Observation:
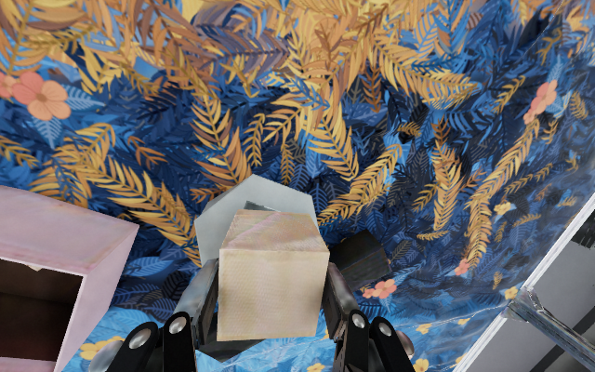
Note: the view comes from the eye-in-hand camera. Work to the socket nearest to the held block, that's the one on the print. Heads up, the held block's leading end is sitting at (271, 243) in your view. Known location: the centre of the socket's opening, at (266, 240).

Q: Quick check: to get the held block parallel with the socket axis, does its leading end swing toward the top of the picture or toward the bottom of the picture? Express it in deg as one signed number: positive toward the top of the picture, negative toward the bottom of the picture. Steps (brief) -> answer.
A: Leading end at (271, 243)
50 mm back along its center line: (272, 287)
If it were straight, that would be at (290, 254)
The difference has a component of 33.3 px toward the bottom of the picture
At about 1.72 px/mm, that's 33.3 / 1.72 = 19.4 mm
Its rear end leans asin(19.4 / 50) = 23° that way, so its leading end points toward the top of the picture
Final answer: -23
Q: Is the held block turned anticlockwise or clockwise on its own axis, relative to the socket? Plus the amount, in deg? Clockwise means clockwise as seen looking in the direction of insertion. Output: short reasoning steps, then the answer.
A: Across its leading end, its midline runs from (235, 242) to (304, 244)
Matched to the socket, that would run from (237, 233) to (302, 252)
So it's rolled about 16° anticlockwise
Final answer: anticlockwise, 16°
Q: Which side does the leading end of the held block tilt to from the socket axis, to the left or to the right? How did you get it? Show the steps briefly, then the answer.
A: Leading end at (271, 243)
50 mm back along its center line: (272, 287)
If it were straight, that would be at (290, 254)
The difference has a component of 15.3 px to the left
At about 1.57 px/mm, that's 15.3 / 1.57 = 9.7 mm
Its rear end leans asin(9.7 / 50) = 11° that way, so its leading end points to the right
Final answer: right
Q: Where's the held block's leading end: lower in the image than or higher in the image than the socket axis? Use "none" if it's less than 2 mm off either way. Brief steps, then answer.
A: Leading end at (271, 243), socket at (266, 240)
Gap along the axis ≈ 19.8 mm
Pushed straight in, it lands at (266, 240)
Its miss has a component of 0.2 px toward the bottom of the picture
Scale that way ≈ 1.07 px/mm
Offset = 0.2 / 1.07 = 0.2 mm
Final answer: none
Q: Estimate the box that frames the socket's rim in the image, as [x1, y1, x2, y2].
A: [222, 200, 302, 280]
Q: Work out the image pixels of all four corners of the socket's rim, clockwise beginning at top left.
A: (246, 200), (302, 218), (286, 280), (222, 266)
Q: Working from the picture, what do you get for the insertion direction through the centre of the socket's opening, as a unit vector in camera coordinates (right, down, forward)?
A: [-0.36, 0.14, 0.92]
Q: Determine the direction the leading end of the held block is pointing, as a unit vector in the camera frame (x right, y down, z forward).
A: [-0.14, -0.24, 0.96]
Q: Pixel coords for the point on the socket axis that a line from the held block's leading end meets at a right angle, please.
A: (271, 243)
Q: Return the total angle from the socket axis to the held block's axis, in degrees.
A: 26°
